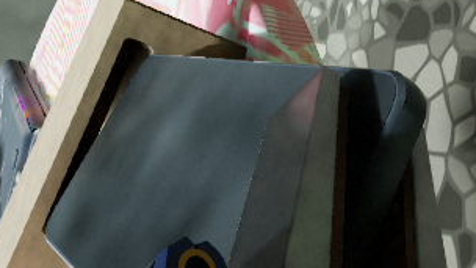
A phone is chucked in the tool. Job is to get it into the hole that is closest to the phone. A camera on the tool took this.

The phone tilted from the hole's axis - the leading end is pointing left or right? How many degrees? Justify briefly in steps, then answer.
Leading end at [104, 143]
50 mm back along its center line: [149, 164]
If it were straight, that would be at [139, 187]
The difference has a component of 10.2 px right
At about 3.11 px/mm, that's 10.2 / 3.11 = 3.3 mm
Its rear end leans asin(3.3 / 50) = 4° that way, so its leading end points left
=> Left, 4 degrees
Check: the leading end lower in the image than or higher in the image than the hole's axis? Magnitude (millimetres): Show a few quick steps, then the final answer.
Leading end at [104, 143], hole at [99, 137]
Gap along the axis ≈ 8.3 mm
Pushed straight in, it lands at [99, 137]
Its miss has a component of 0.1 px toward the top of the picture
Scale that way ≈ 2.57 px/mm
Offset = 0.1 / 2.57 = 0.0 mm
=> 0.0 mm
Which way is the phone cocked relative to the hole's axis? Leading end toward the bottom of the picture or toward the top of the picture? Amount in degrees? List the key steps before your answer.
Leading end at [104, 143]
50 mm back along its center line: [149, 164]
If it were straight, that would be at [139, 187]
The difference has a component of 21.4 px toward the top of the picture
At about 3.15 px/mm, that's 21.4 / 3.15 = 6.8 mm
Its rear end leans asin(6.8 / 50) = 8° that way, so its leading end points toward the bottom of the picture
=> Down, 8 degrees
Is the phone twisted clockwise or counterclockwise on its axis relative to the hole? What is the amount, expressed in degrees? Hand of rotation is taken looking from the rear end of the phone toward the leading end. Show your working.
Across its leading end, its midline runs from [54, 228] to [149, 65]
Matched to the hole, that would run from [69, 234] to [136, 59]
So it's rolled about 11° clockwise
=> Clockwise, 11 degrees
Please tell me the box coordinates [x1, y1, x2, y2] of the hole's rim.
[39, 35, 155, 242]
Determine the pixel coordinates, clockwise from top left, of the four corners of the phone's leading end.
[141, 60], [157, 71], [63, 233], [44, 223]
